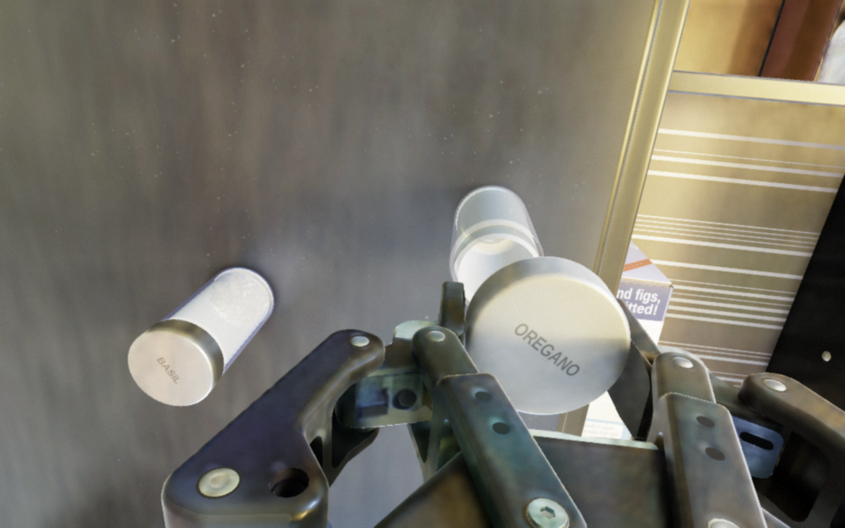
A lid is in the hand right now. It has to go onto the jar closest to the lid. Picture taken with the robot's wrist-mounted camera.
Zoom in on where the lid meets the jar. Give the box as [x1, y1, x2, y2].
[320, 20, 710, 410]
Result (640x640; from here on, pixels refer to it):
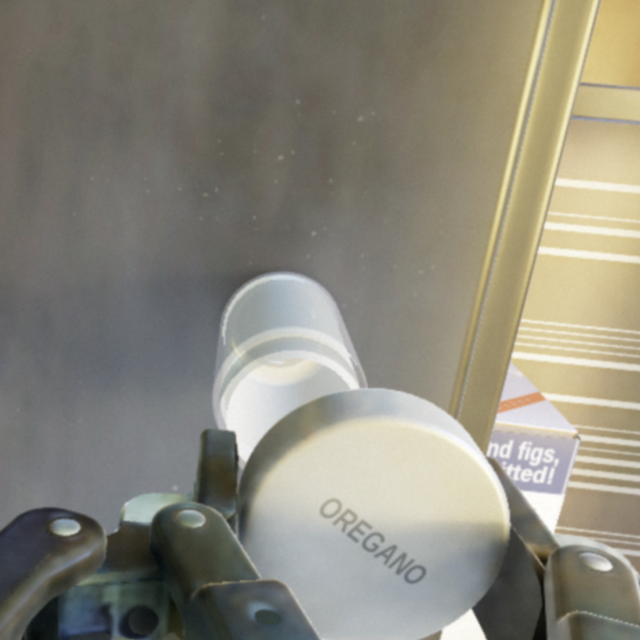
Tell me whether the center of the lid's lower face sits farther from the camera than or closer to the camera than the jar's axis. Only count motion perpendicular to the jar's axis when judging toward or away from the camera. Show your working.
Leading end at (360, 501), jar at (290, 404)
Gap along the axis ≈ 81.7 mm
Pushed straight on, it lands at (321, 359)
Its miss has a component of 37.5 px closer to the camera
Scale that way ≈ 3.36 px/mm
Offset = 37.5 / 3.36 = 11.2 mm
Answer: Closer
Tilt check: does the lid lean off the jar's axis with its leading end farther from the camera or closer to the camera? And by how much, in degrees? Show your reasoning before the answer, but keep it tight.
If it were straight, the lid would be seen about 29° from end-on
It's seen about 30° from end-on
Its rear end leans 30 - 29 = 1° farther from the camera, so its leading end points closer to the camera
Answer: Closer, 1°
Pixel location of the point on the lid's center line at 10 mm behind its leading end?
(369, 529)
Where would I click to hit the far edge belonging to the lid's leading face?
(379, 602)
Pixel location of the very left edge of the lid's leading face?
(239, 523)
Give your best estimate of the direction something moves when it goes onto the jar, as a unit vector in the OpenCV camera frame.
[0.09, -0.36, 0.93]
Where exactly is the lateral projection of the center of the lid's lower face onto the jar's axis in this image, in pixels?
(312, 562)
